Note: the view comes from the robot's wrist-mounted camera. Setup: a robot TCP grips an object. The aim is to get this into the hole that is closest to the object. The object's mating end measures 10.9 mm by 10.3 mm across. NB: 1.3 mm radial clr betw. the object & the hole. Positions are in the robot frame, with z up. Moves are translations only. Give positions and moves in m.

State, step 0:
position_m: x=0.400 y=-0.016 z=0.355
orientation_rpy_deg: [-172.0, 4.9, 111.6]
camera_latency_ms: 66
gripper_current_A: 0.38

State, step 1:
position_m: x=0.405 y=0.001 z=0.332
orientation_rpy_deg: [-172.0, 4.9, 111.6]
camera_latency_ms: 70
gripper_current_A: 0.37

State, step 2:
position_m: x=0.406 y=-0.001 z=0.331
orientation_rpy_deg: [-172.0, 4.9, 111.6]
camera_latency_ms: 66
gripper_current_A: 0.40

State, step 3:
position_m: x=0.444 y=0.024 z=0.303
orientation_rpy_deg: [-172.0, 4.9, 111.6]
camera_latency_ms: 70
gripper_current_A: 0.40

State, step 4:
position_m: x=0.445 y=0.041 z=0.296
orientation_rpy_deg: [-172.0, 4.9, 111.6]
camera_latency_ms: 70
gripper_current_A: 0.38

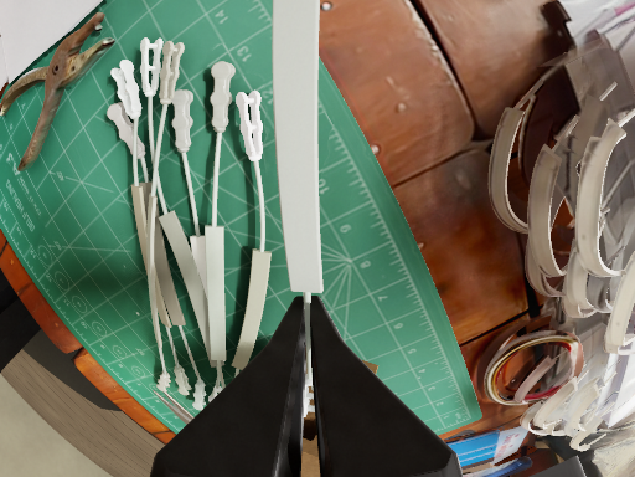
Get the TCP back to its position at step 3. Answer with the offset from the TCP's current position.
x=-0.001 y=-0.017 z=0.007
